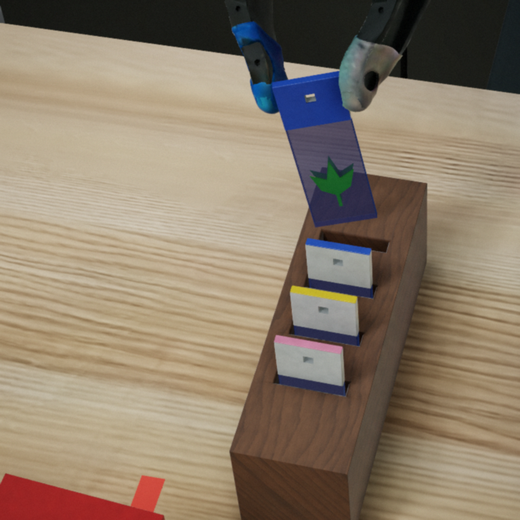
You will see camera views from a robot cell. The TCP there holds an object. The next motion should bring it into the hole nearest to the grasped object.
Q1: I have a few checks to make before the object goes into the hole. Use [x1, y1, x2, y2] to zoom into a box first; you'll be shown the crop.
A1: [220, 30, 490, 300]
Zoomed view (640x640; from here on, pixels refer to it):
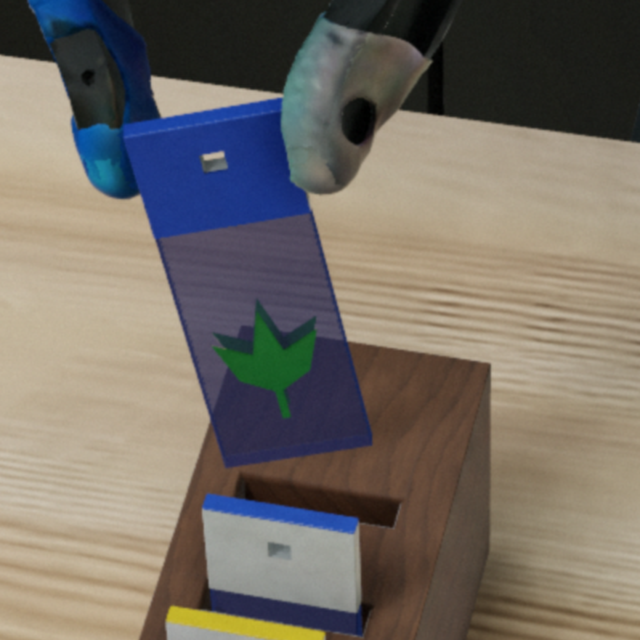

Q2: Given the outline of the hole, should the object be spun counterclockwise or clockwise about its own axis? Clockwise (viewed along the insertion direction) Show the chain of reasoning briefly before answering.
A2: Across its leading end, its midline runs from (225, 462) to (372, 439)
Matched to the hole, that would run from (227, 449) to (370, 453)
So it's rolled about 15° counterclockwise
So: Clockwise

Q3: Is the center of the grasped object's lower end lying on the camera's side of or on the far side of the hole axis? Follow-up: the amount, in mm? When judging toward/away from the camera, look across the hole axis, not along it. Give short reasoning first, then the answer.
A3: Leading end at (298, 451), hole at (318, 499)
Gap along the axis ≈ 13.4 mm
Pushed straight in, it lands at (301, 500)
Its miss has a component of 0.6 px away from the camera
Scale that way ≈ 4.47 px/mm
Offset = 0.6 / 4.47 = 0.1 mm
So: Far side, 0.1 mm

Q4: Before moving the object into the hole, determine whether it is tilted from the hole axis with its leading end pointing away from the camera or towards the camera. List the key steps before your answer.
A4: Leading end at (298, 451)
50 mm back along its center line: (237, 237)
If it were straight, that would be at (287, 255)
The difference has a component of 25.0 px away from the camera
At about 4.55 px/mm, that's 25.0 / 4.55 = 5.5 mm
Its top leans asin(5.5 / 50) = 6° that way, so its leading end points towards the camera
So: Towards

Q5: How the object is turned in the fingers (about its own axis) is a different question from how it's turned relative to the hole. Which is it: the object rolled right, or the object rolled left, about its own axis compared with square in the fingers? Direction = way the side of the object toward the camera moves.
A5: Right

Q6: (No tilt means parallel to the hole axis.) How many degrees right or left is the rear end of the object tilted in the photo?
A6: 9° left.

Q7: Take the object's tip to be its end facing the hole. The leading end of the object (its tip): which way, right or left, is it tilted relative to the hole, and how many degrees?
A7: Right, 9°
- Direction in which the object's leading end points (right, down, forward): [0.24, 0.68, 0.69]
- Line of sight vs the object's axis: 47°
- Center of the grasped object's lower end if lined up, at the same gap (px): (315, 451)
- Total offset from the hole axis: 2.9 mm
